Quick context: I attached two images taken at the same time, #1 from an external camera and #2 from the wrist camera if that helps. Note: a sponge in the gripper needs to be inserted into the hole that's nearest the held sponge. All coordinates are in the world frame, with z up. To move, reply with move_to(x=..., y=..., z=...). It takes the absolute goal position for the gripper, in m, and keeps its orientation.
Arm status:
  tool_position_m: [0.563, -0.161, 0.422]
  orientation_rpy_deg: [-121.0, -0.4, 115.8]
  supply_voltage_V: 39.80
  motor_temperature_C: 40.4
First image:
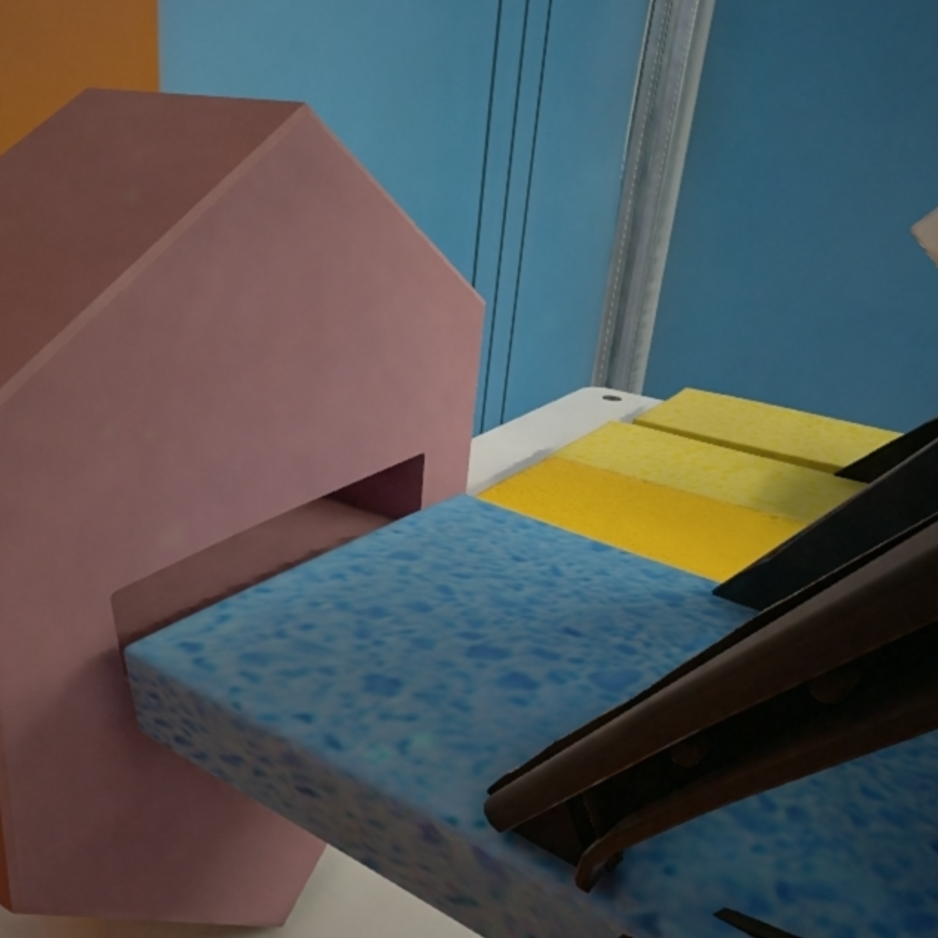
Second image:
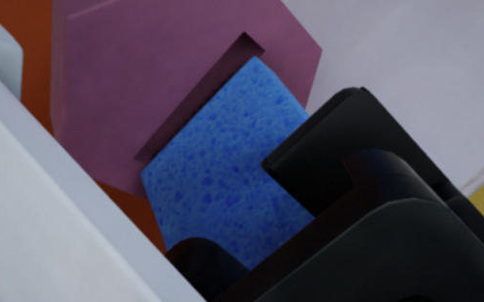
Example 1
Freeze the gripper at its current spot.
move_to(x=0.563, y=-0.161, z=0.422)
